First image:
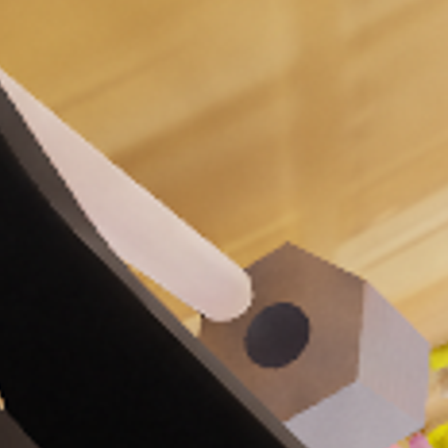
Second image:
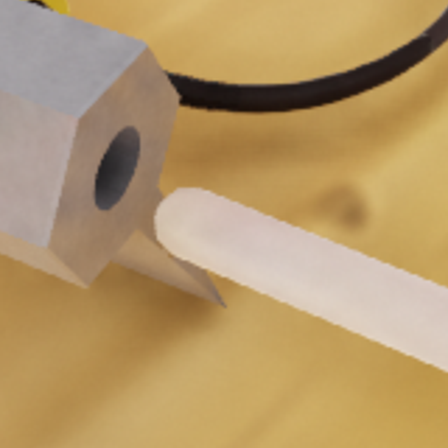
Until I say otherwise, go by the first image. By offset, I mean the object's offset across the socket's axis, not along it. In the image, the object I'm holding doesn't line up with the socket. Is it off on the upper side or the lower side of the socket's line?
upper
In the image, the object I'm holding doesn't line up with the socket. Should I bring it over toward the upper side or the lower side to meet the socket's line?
lower
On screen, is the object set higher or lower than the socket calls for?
higher
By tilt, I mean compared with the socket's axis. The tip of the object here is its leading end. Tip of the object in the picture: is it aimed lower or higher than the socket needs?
lower
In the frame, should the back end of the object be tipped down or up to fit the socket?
down
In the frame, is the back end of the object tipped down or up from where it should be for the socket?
up
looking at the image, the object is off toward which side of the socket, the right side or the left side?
the left side
